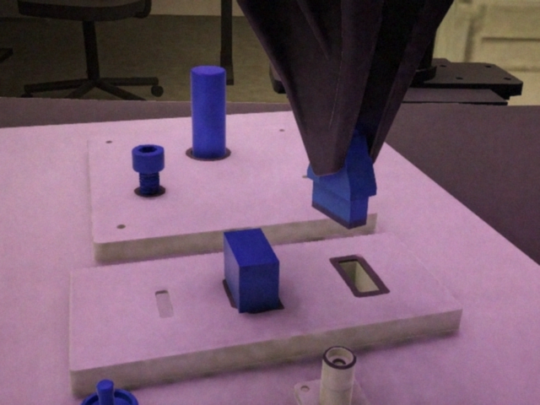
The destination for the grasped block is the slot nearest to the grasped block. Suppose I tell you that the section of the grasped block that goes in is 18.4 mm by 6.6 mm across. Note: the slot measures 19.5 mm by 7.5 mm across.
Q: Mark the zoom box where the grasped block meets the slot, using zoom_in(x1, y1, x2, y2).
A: zoom_in(190, 130, 440, 380)
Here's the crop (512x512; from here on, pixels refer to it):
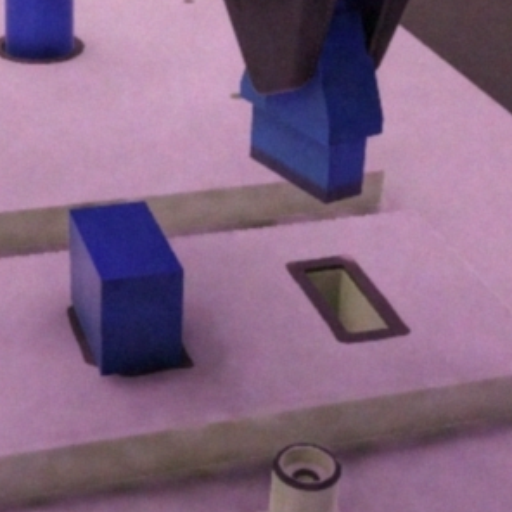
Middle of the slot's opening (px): (345,297)
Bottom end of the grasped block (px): (303,174)
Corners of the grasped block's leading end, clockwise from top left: (249,156), (284,147), (362,194), (325,204)
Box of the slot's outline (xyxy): [302, 263, 393, 333]
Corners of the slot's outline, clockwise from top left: (302,268), (343,263), (393,327), (348,333)
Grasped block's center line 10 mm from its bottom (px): (308,111)
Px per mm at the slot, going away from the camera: 3.3
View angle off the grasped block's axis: 65°
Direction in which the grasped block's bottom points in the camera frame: [-0.02, 0.91, 0.41]
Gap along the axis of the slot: 26.5 mm
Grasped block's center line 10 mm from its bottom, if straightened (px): (309,112)
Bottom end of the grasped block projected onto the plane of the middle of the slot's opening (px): (290,326)
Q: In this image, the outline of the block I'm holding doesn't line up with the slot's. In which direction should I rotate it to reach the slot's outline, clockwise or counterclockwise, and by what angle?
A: Clockwise, 16°.
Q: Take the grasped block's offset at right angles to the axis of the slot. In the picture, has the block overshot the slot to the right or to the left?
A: It has overshot to the left.
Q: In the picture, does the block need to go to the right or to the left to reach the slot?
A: It needs to go to the right.
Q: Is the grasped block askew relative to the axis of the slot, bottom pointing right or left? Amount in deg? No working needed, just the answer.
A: 1° right
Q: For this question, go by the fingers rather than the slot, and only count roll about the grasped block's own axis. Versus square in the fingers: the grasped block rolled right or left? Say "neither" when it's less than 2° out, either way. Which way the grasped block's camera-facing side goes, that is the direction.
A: Right
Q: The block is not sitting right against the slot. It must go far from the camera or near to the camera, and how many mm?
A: Far from the camera, by 10.2 mm.
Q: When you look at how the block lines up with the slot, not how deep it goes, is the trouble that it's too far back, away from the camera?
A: No
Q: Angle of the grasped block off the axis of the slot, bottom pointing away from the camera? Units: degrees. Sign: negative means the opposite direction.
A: -2
